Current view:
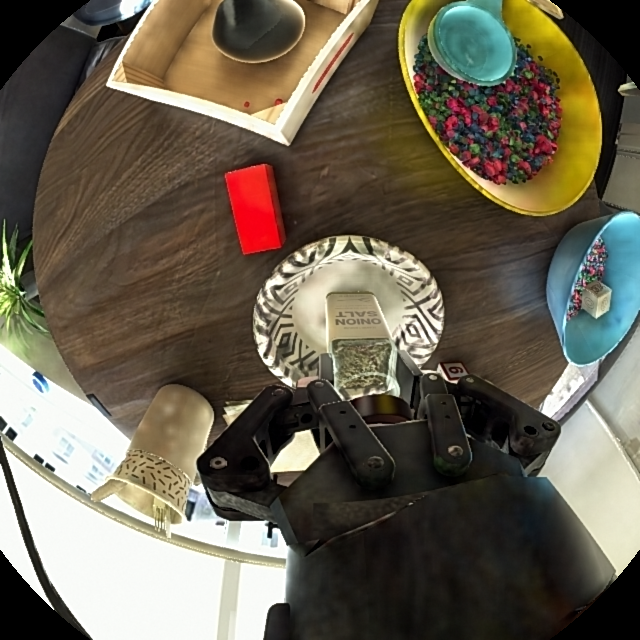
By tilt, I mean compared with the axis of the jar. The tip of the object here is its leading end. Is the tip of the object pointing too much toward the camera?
Yes
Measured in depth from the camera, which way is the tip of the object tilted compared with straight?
Toward the camera
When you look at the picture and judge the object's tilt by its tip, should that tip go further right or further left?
The tip should go further left.
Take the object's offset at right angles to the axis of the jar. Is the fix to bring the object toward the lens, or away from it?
Toward the lens, 3.1 mm.
